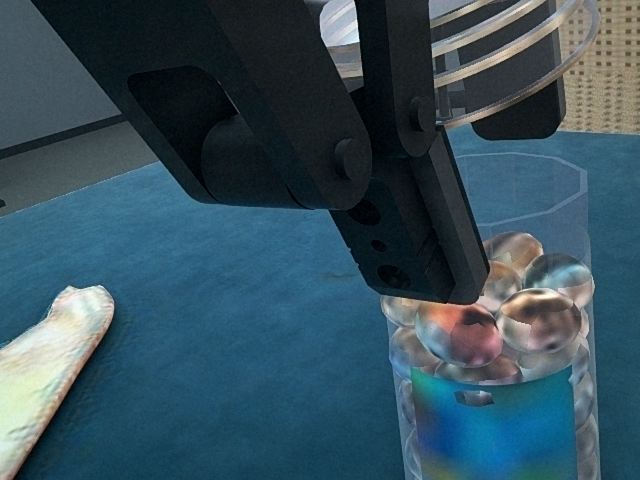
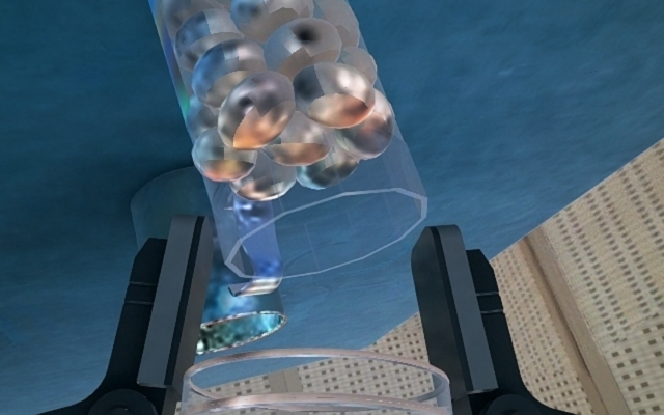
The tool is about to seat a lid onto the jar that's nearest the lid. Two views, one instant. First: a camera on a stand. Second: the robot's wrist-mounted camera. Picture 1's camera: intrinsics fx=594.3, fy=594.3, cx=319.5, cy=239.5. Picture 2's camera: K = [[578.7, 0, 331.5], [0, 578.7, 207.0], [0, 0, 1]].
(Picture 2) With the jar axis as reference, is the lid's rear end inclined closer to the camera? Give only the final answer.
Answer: yes
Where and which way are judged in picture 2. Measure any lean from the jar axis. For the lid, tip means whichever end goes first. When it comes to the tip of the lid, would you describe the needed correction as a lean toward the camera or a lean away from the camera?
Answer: Toward
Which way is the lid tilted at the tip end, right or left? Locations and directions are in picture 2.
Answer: Right
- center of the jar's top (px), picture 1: (475, 184)
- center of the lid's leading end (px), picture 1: (448, 62)
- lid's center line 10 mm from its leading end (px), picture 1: (433, 14)
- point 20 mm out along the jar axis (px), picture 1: (468, 99)
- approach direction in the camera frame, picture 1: [0.17, 0.90, 0.39]
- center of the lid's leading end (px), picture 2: (316, 382)
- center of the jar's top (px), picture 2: (329, 239)
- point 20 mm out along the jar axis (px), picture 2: (355, 321)
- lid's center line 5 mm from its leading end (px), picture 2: (316, 407)
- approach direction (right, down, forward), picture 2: [-0.28, -0.88, 0.37]
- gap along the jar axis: 30.0 mm
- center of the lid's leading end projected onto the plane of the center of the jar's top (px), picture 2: (281, 252)
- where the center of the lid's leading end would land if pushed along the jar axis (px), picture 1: (460, 203)
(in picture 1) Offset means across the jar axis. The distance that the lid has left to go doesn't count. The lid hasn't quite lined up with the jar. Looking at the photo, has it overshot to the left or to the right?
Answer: It has overshot to the left.
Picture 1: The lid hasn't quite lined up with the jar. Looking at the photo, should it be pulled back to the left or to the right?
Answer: It should be pulled back to the right.
